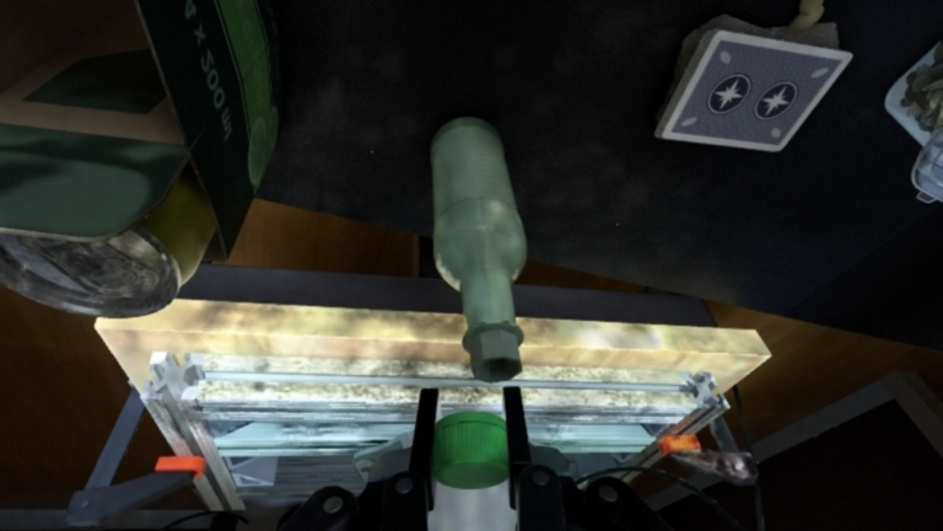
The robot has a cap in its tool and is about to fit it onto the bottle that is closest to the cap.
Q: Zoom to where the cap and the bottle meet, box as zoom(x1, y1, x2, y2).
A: zoom(370, 310, 570, 510)
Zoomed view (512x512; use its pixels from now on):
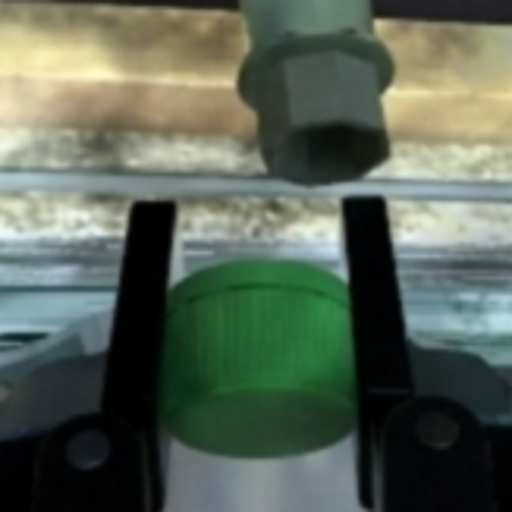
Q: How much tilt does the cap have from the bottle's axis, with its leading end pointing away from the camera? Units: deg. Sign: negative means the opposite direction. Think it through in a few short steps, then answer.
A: If it were straight, the cap would be seen about 67° from end-on
It's seen about 65° from end-on
Its back end leans 67 - 65 = 2° nearer to the camera, so its leading end points further from the camera
So: 2
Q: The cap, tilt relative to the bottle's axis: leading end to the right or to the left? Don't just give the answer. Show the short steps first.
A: Leading end at (260, 305)
10 mm back along its center line: (261, 379)
If it were straight, that would be at (266, 380)
The difference has a component of 4.7 px to the left
At about 7.72 px/mm, that's 4.7 / 7.72 = 0.6 mm
Its back end leans asin(0.6 / 10) = 3° that way, so its leading end points to the right
So: Right
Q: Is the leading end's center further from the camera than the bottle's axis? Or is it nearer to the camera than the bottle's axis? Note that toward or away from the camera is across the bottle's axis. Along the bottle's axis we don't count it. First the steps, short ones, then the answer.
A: Leading end at (260, 305), bottle at (326, 154)
Gap along the axis ≈ 25.0 mm
Pushed straight on, it lands at (246, 142)
Its miss has a component of 21.0 px nearer to the camera
Scale that way ≈ 3.34 px/mm
Offset = 21.0 / 3.34 = 6.3 mm
So: Nearer
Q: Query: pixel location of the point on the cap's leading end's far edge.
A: (267, 345)
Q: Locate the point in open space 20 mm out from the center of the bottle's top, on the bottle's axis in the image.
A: (344, 278)
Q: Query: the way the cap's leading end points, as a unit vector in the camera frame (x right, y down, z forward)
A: [-0.02, -0.70, 0.72]
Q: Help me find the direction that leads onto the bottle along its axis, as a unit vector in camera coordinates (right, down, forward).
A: [-0.09, -0.72, 0.69]
